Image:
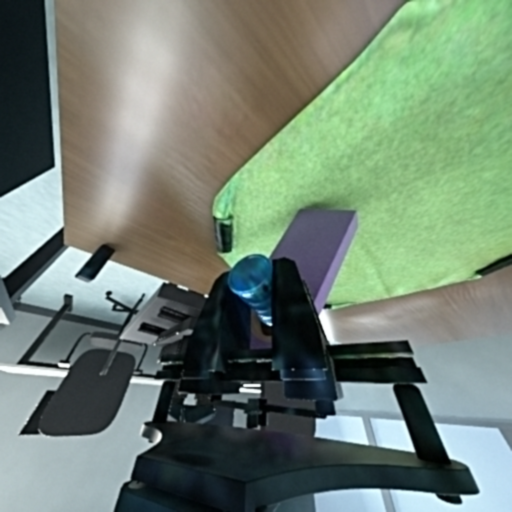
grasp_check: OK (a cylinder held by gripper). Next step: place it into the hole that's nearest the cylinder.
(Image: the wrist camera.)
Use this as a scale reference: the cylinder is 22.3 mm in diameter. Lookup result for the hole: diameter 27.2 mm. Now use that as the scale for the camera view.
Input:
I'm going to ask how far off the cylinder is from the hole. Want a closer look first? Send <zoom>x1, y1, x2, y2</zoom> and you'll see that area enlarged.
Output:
<zoom>220, 230, 350, 360</zoom>
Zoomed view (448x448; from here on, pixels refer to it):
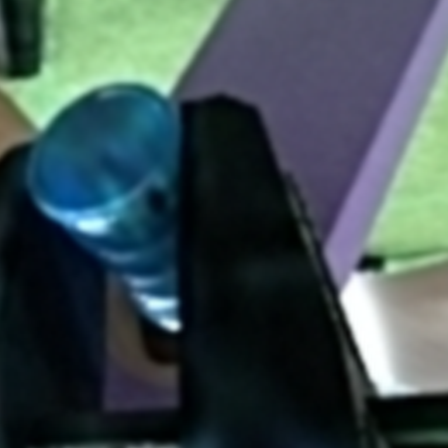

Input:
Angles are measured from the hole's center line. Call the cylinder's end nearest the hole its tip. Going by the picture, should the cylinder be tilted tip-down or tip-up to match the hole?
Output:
tip-up

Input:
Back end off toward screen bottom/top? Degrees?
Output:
Toward screen top, 4.0°

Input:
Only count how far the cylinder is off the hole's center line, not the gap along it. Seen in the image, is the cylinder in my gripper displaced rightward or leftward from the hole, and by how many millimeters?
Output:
Rightward, 6 mm

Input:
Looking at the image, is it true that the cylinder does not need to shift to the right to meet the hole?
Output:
Yes
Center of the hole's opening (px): (177, 289)
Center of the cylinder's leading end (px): (190, 263)
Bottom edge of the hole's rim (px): (181, 365)
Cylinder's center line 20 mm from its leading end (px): (142, 201)
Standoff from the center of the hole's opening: 10 mm
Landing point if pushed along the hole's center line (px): (210, 285)
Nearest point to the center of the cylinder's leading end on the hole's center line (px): (155, 267)
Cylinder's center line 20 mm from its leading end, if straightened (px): (142, 209)
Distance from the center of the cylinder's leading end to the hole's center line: 6 mm
